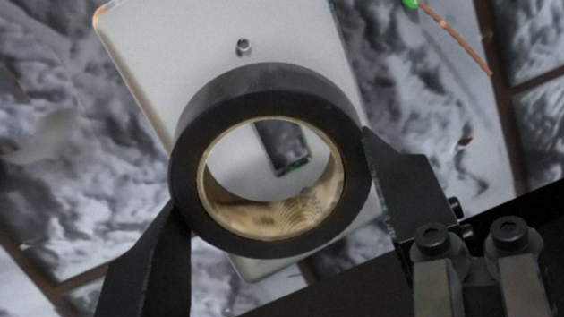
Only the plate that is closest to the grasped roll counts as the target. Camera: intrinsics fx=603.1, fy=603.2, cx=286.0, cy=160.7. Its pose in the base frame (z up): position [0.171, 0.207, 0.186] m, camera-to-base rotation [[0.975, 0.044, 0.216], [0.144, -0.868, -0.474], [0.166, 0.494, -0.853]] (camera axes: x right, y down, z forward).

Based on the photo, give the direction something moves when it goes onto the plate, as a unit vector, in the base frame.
[0.00, 0.00, -1.00]
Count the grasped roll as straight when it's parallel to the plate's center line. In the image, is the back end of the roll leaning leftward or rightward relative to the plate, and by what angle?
Leftward, 7°
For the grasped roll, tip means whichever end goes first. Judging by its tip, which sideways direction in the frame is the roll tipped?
Right
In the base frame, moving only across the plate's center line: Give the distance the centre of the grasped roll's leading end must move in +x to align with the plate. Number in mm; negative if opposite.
3.6
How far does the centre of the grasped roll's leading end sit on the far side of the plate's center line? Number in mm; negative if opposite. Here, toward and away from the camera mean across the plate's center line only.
-4.7
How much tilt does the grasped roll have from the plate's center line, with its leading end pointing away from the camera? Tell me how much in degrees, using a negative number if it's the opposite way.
-1
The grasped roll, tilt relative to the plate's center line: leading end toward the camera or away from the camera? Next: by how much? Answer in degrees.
Toward, 1°
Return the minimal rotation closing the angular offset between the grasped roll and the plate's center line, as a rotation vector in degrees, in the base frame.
[-3, 6, 0]
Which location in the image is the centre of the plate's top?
[269, 129]
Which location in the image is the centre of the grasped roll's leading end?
[268, 149]
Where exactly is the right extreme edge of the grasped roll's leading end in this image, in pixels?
[361, 127]
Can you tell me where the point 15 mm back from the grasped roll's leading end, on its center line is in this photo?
[270, 176]
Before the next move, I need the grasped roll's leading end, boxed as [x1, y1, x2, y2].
[173, 61, 362, 224]
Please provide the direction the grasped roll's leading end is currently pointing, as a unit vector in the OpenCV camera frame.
[-0.05, -0.53, 0.84]
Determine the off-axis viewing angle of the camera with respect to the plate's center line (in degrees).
28°
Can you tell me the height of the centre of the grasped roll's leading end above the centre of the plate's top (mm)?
20.8 mm
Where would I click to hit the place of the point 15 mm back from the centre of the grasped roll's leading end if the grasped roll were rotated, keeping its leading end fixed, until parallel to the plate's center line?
[276, 174]
